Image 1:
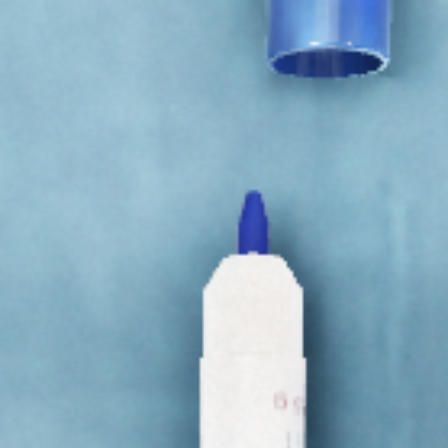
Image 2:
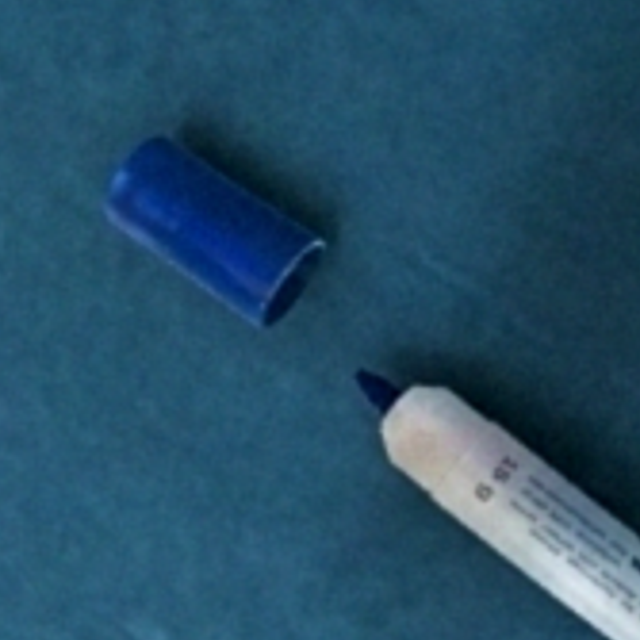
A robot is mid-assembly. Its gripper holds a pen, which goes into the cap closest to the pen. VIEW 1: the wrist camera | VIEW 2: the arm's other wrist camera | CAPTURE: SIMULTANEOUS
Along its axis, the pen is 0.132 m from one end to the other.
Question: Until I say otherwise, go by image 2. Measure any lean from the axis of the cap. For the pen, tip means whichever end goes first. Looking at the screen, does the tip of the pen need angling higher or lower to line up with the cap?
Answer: Lower
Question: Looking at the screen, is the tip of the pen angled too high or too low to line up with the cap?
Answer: Too high
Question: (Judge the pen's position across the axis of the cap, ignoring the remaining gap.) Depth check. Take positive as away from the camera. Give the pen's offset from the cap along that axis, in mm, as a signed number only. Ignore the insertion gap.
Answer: +7.5
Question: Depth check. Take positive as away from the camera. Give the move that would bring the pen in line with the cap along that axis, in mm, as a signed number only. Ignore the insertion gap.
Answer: -7.5
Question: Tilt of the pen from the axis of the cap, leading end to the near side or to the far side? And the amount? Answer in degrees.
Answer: 5° to the far side
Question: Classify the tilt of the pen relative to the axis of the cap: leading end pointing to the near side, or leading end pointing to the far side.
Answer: far side
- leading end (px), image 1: [253, 193]
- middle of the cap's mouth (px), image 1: [327, 64]
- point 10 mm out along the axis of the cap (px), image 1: [324, 157]
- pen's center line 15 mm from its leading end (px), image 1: [253, 317]
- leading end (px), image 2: [357, 374]
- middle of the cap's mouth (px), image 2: [293, 285]
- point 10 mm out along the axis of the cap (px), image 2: [349, 324]
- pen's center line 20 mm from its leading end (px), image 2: [461, 459]
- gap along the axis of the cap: 13.8 mm
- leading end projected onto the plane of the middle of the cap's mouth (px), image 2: [282, 323]
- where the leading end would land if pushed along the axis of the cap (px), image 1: [253, 67]
